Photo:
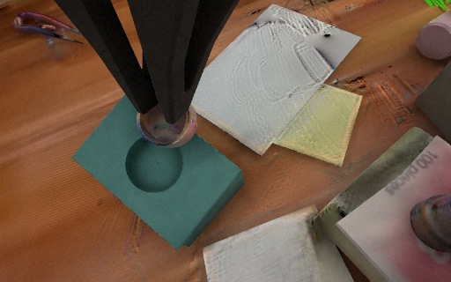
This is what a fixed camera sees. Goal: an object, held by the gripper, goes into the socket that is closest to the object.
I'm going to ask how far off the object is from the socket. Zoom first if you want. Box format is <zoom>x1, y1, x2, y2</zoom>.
<zoom>70, 0, 300, 230</zoom>
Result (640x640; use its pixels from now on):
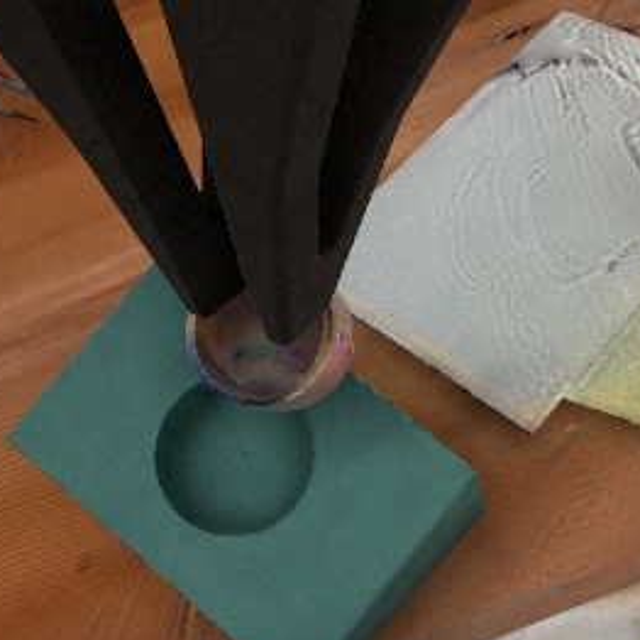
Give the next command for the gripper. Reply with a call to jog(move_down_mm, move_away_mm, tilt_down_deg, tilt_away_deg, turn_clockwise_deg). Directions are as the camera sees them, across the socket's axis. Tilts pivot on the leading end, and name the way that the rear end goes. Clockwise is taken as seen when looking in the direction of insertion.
jog(23.9, 4.6, -4, -7, 0)
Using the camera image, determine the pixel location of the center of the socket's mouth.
(233, 454)
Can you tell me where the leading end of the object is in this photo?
(286, 339)
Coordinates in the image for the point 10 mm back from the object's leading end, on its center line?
(264, 331)
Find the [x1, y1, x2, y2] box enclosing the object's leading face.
[220, 269, 354, 410]
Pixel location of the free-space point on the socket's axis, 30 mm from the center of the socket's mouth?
(172, 449)
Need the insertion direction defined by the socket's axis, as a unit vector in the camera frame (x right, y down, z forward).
[0.05, 0.11, 0.99]
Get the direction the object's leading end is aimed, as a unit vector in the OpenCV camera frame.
[0.19, 0.08, 0.98]
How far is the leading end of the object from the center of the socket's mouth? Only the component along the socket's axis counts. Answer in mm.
9.0 mm
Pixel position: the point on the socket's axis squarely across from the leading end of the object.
(218, 452)
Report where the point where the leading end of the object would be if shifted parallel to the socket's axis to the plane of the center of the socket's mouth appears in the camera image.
(297, 347)
